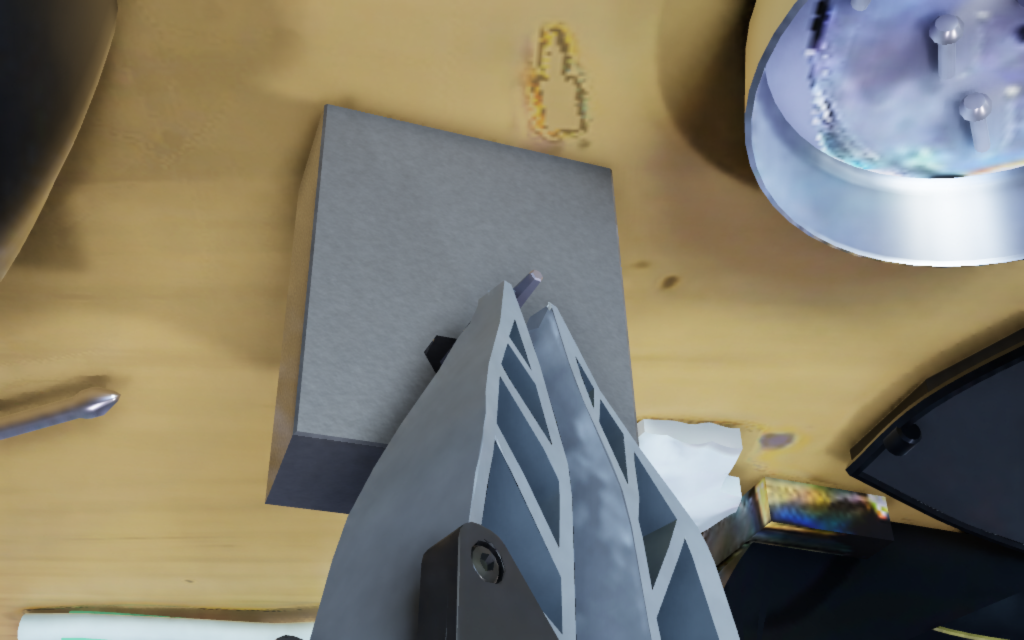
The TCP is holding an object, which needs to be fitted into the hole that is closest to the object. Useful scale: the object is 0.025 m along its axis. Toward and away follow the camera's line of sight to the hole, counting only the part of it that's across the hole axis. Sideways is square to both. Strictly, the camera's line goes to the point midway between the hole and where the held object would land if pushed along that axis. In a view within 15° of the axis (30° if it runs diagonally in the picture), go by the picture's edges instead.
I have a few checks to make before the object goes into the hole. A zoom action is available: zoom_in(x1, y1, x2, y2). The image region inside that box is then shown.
zoom_in(410, 240, 630, 460)
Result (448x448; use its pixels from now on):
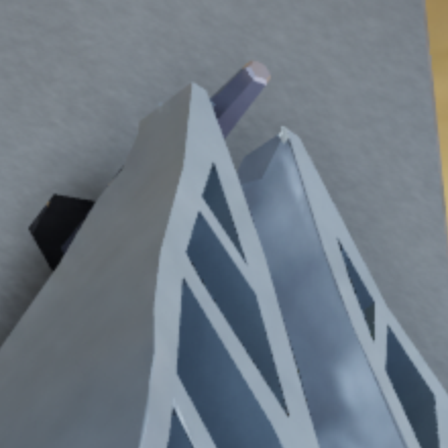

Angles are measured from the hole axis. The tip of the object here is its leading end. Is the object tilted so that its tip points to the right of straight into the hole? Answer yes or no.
no

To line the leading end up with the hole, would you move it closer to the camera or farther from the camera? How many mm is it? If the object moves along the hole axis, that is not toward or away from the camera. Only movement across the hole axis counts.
farther, 3.1 mm

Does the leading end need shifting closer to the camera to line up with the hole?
no

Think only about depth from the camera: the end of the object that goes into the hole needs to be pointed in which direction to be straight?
Away from the camera

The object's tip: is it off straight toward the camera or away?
Toward, by 10°.

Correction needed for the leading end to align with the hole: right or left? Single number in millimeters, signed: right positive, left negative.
-2.5

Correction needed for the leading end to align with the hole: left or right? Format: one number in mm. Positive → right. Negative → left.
-2.5

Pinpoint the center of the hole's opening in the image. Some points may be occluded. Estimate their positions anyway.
x=78, y=236

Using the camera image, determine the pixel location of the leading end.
x=98, y=265

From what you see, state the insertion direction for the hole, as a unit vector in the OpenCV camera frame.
[-0.34, 0.54, 0.77]

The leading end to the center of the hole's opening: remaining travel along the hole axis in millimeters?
2.4 mm

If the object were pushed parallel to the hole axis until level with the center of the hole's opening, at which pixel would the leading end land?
x=89, y=280

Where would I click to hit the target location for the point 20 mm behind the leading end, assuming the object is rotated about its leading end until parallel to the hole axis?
x=183, y=122
